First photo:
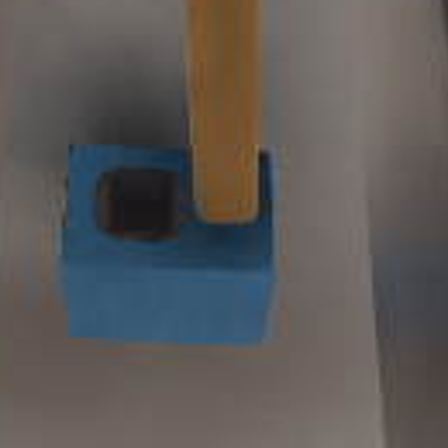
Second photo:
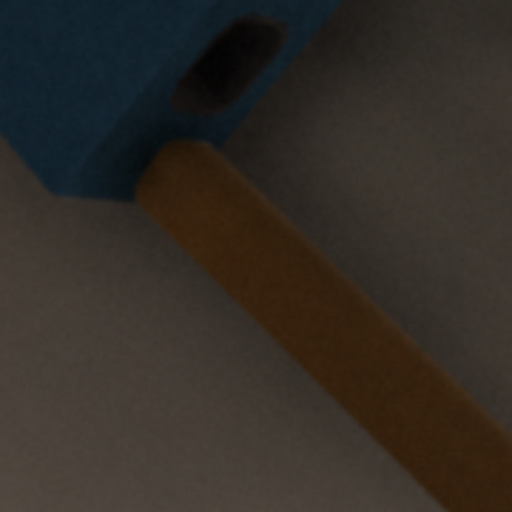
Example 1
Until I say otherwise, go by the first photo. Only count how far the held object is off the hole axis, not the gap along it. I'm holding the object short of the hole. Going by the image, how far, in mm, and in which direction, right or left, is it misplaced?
10 mm, right
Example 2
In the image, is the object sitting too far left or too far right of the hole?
Right
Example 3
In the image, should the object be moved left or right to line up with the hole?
Left
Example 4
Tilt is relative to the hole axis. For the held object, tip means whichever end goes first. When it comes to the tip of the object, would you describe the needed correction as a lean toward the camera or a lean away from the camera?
Away
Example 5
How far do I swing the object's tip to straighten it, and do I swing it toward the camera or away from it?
2°, away from the camera
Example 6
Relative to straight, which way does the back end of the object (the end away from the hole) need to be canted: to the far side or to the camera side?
Camera side
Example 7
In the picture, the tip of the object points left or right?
right
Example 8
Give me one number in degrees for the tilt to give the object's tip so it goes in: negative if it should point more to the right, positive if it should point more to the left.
+4°
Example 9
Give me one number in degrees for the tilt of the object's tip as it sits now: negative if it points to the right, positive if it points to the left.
-4°
